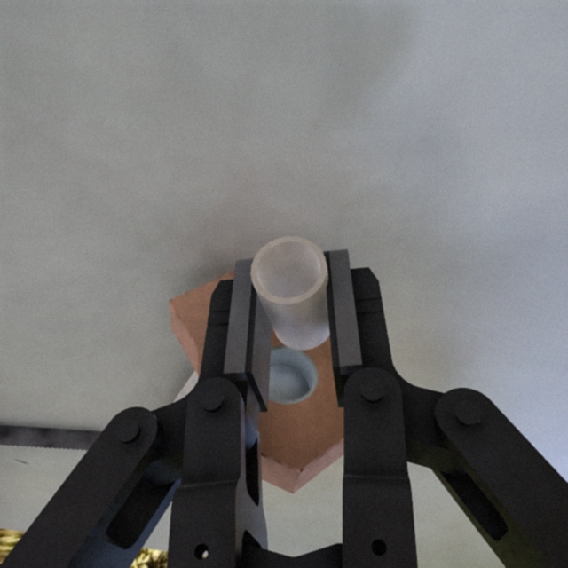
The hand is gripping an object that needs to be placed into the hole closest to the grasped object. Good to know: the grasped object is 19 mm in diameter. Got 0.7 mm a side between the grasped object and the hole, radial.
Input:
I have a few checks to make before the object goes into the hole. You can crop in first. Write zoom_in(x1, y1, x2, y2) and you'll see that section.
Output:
zoom_in(140, 140, 450, 450)
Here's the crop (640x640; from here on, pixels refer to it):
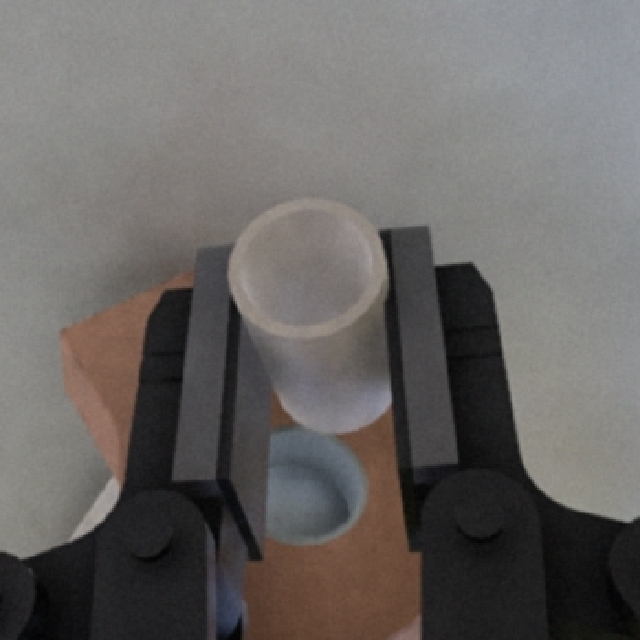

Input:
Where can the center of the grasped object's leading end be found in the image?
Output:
x=336, y=373

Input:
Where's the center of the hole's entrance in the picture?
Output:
x=299, y=482

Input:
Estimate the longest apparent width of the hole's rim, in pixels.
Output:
124 px

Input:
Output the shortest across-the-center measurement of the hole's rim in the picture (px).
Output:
106 px

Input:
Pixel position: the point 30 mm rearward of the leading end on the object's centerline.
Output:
x=310, y=281

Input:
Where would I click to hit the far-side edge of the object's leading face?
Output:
x=345, y=315

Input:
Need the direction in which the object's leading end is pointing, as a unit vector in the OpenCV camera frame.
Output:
[0.14, 0.45, 0.88]

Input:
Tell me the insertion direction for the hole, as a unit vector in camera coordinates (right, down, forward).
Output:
[-0.11, 0.66, 0.74]

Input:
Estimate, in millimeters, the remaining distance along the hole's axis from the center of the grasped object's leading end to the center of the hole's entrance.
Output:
25.7 mm

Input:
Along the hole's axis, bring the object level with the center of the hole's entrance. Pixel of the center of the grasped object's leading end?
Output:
x=315, y=465

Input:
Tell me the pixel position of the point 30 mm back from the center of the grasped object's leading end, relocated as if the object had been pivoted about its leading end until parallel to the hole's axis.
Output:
x=369, y=230

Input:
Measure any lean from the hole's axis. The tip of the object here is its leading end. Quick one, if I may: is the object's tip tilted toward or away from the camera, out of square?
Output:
Away

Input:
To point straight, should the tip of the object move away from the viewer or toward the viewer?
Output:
toward

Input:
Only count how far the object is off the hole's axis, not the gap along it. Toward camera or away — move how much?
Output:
4.0 mm toward the camera.

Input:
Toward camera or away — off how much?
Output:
4.0 mm away from the camera.

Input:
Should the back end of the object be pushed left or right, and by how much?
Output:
Right, 11.1°
